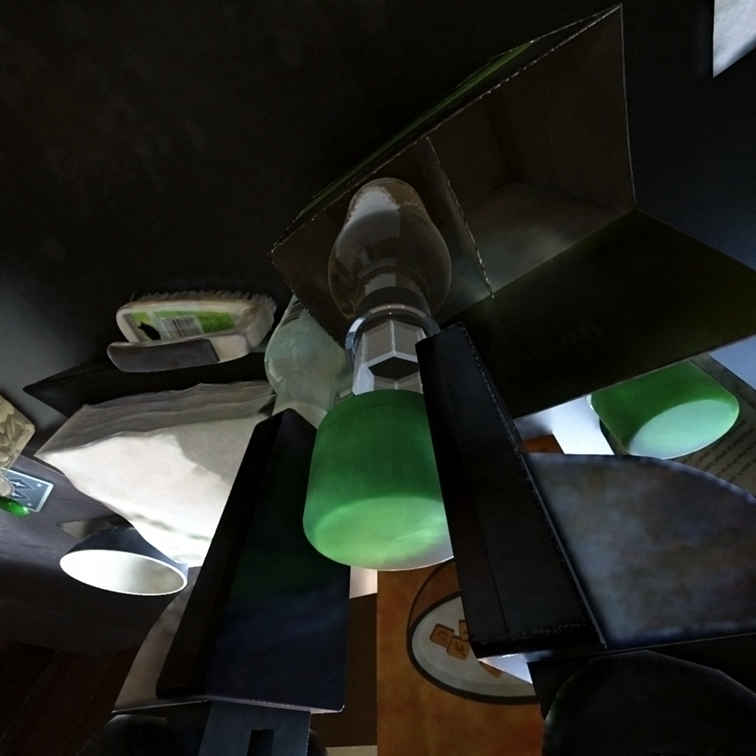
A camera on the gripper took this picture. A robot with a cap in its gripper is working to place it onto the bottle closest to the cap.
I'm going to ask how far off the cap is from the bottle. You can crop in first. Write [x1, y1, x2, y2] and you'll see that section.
[260, 260, 640, 640]
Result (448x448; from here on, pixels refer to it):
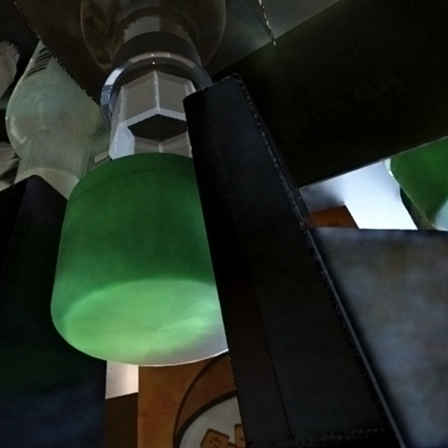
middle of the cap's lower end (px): (151, 214)
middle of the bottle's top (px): (160, 150)
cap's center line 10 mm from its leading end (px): (154, 274)
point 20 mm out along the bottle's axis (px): (166, 233)
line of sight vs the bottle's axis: 41 deg
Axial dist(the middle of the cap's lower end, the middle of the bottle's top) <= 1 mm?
no
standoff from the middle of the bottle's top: 19 mm
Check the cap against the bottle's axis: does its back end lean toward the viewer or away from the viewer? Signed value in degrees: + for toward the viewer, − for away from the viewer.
-1
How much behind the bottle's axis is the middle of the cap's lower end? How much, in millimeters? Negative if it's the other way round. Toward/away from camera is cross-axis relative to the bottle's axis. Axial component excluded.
-4
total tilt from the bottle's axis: 1 deg
